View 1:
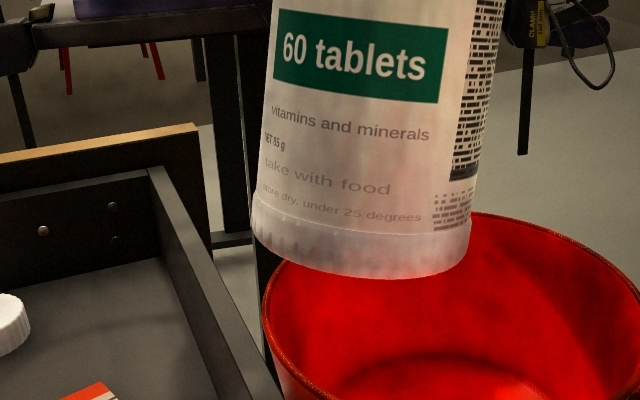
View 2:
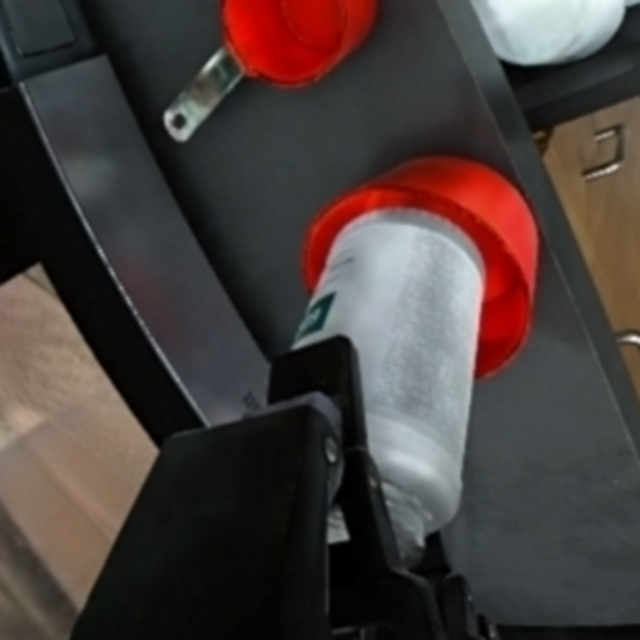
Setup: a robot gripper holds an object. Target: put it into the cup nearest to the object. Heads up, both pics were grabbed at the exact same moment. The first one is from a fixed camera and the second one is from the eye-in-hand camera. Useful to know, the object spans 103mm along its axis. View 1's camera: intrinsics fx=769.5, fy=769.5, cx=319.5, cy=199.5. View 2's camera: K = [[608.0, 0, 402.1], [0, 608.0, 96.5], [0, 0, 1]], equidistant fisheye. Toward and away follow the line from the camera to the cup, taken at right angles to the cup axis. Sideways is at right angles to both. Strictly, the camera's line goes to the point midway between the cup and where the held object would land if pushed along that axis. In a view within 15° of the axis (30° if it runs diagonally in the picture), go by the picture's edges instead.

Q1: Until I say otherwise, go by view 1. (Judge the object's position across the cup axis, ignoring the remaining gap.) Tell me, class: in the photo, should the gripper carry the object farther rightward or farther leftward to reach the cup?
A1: It should carry it farther rightward.
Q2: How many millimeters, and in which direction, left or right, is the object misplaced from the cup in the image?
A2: 22.9 mm, left
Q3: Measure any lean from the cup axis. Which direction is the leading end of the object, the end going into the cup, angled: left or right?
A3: left
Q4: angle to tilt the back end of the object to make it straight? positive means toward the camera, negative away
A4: +12°
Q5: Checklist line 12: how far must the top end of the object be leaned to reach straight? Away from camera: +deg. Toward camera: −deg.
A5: -12°
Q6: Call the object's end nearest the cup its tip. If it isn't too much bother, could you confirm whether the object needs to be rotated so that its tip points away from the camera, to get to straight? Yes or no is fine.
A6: Yes
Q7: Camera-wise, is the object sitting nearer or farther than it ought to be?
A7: farther
